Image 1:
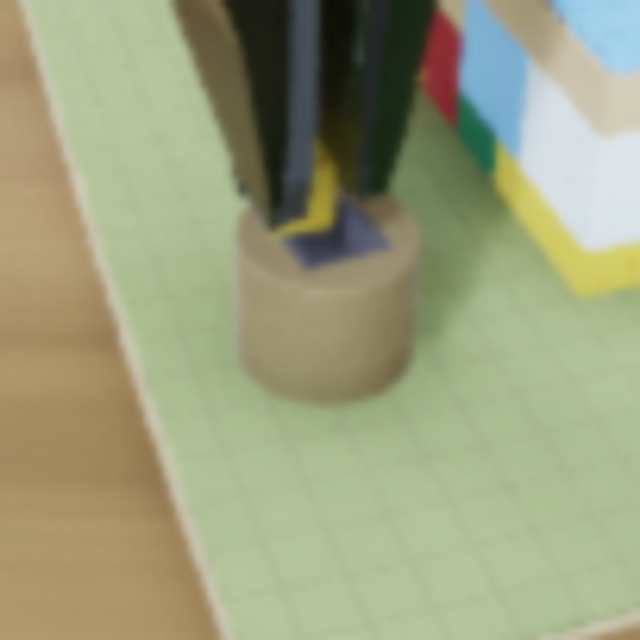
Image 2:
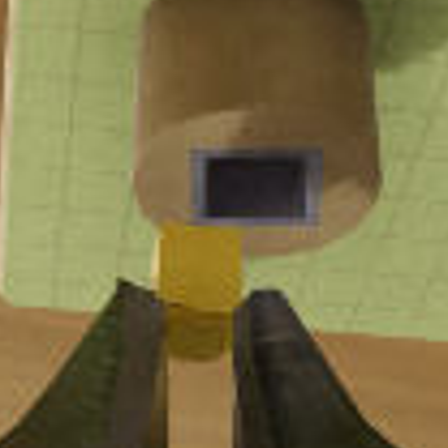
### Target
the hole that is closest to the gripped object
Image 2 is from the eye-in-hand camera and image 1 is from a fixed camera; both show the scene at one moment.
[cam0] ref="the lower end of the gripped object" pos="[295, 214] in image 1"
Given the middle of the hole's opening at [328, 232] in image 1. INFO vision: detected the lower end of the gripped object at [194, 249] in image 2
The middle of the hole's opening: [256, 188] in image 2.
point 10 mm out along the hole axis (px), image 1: [331, 170]
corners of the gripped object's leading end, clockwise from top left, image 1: [257, 201], [315, 193], [333, 227], [273, 235]
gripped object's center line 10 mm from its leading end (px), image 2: [194, 334]
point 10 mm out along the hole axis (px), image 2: [257, 271]
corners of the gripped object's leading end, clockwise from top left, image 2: [160, 222], [240, 229], [228, 275], [150, 268]
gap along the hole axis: 0.61 cm
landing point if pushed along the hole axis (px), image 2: [195, 200]
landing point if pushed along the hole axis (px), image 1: [293, 251]
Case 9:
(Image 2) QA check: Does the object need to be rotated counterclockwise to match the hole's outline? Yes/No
Yes
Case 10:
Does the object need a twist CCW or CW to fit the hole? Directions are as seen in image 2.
It needs a 9° twist CCW.
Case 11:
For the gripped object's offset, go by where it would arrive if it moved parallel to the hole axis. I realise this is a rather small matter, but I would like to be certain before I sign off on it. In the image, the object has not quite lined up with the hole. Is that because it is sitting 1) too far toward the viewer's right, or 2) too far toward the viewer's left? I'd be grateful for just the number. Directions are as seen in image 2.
2
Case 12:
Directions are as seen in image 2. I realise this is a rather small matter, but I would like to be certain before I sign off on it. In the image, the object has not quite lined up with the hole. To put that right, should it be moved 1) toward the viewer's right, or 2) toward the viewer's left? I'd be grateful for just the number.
1
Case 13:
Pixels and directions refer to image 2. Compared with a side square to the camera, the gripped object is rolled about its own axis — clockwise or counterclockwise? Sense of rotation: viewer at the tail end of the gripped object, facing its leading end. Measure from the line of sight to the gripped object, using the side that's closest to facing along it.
clockwise
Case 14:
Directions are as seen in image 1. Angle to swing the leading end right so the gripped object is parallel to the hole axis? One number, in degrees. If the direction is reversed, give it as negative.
0
